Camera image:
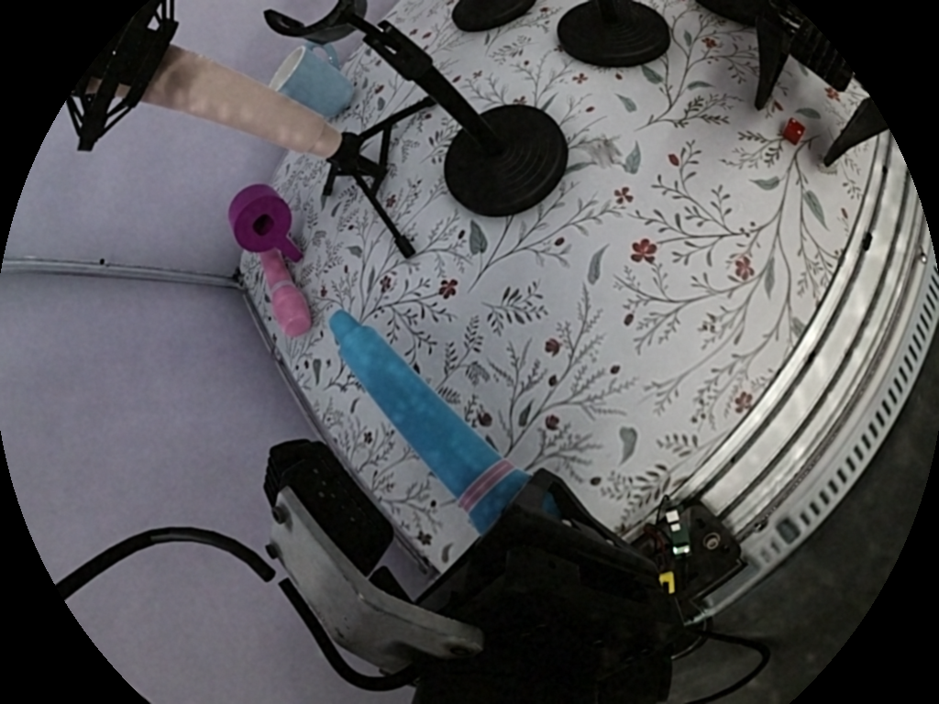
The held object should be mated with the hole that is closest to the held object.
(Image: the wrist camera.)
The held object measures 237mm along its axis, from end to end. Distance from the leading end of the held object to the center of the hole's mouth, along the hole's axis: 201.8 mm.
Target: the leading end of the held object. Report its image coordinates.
(337, 318)

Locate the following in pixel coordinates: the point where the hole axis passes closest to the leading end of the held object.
(331, 327)

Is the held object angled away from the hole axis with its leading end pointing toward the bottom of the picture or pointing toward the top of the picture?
down

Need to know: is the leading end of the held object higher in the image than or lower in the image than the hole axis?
higher

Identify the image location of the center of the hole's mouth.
(263, 225)

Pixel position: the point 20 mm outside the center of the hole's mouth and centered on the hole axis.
(267, 231)

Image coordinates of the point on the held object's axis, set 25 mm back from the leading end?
(351, 335)

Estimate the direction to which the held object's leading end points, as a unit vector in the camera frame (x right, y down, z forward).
[-0.67, -0.58, 0.46]
